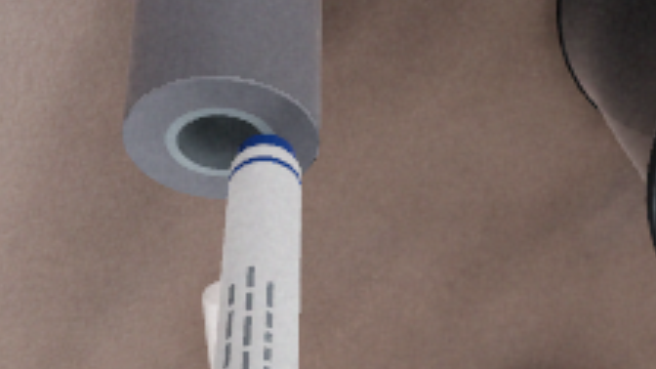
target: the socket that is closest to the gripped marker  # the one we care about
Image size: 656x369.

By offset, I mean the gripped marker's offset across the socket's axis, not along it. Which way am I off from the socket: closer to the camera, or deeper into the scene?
Closer to the camera.
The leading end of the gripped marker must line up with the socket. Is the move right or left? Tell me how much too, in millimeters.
9 mm left
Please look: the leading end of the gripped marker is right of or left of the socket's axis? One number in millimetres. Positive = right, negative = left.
+9
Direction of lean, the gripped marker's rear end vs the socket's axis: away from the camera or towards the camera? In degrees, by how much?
15° towards
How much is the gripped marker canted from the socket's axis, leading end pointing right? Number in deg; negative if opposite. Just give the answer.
+1
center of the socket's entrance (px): (221, 143)
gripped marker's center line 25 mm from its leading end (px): (261, 244)
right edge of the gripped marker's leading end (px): (296, 158)
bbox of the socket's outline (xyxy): [176, 115, 265, 169]
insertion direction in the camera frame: [0.01, -0.89, 0.45]
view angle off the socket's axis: 53°
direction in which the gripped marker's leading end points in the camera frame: [0.02, -0.74, 0.67]
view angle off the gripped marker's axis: 38°
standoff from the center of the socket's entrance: 11 mm
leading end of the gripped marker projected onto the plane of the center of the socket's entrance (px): (267, 111)
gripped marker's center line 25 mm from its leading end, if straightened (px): (263, 267)
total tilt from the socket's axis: 15°
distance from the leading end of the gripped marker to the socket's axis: 14 mm
